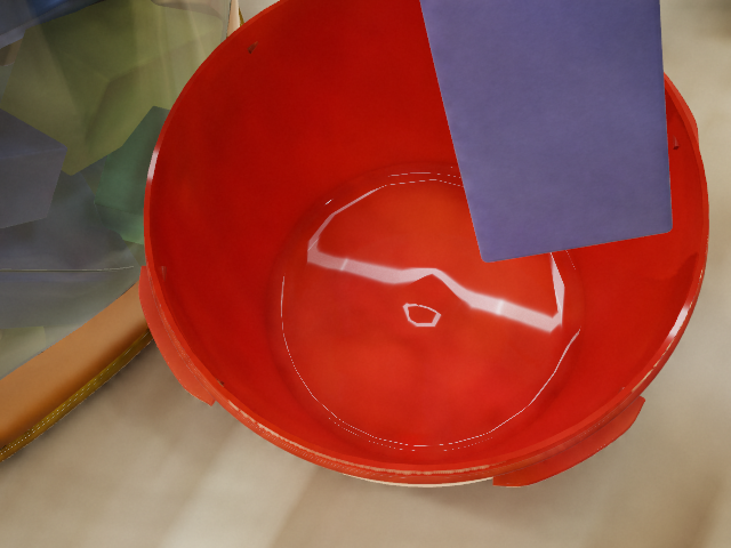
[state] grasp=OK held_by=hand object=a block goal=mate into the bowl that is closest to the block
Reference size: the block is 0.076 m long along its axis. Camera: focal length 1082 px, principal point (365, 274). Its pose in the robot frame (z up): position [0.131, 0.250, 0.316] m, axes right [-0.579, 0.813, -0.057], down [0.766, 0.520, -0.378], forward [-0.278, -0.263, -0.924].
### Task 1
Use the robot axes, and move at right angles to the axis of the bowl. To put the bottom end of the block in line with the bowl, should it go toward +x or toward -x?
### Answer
+x
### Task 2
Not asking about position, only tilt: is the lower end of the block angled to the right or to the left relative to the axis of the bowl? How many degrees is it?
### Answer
right, 14°
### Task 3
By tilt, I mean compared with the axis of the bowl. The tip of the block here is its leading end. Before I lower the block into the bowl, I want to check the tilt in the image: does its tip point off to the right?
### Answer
Yes
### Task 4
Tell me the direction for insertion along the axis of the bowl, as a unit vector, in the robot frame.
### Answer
[0.00, 0.00, -1.00]
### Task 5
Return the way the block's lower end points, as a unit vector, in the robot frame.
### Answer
[0.18, 0.36, -0.92]
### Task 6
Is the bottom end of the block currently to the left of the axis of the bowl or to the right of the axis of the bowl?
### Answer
right
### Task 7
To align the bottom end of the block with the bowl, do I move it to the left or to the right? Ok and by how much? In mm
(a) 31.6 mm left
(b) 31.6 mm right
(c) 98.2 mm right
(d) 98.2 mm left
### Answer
a
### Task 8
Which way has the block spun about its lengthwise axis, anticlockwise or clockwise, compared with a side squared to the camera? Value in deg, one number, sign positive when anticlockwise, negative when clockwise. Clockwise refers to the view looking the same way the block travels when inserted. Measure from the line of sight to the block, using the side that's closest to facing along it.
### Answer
1
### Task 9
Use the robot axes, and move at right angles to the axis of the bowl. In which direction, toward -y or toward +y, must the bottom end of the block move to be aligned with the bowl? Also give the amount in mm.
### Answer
-y, 33.5 mm
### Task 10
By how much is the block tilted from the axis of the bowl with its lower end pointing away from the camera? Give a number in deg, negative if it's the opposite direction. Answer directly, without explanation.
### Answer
-20
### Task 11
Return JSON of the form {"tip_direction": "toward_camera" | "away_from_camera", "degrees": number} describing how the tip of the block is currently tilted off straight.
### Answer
{"tip_direction": "toward_camera", "degrees": 20}
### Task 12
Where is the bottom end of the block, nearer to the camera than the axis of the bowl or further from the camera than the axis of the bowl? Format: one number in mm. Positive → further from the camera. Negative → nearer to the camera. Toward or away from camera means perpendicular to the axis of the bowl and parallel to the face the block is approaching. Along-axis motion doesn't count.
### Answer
-12.0
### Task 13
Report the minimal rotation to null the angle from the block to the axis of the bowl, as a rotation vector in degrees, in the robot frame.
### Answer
[-21, 10, 0]
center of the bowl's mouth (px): (421, 191)
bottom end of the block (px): (565, 189)
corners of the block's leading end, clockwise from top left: (470, 149), (640, 117), (674, 235), (482, 267)
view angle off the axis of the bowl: 27°
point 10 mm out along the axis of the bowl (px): (421, 172)
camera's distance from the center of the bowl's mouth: 26.3 cm
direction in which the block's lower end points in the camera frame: [0.24, 0.67, 0.70]
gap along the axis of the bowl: 31.8 mm
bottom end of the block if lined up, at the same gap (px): (420, 125)
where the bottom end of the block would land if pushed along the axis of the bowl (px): (549, 250)
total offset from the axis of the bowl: 33.8 mm
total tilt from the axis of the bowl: 24°
